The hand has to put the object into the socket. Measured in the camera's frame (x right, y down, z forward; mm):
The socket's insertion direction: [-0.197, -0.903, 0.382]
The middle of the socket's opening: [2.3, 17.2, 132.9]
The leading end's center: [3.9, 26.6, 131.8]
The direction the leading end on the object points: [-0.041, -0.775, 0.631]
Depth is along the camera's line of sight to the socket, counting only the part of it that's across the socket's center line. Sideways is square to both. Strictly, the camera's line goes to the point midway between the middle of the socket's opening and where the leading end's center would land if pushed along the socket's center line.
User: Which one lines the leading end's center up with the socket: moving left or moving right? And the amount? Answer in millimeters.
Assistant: Right, 0.4 mm

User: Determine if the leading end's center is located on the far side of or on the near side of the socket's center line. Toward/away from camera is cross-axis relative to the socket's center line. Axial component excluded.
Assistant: Far side

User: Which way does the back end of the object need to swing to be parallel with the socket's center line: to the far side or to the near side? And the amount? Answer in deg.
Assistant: Far side, 17°

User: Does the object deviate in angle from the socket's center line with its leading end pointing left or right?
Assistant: Right
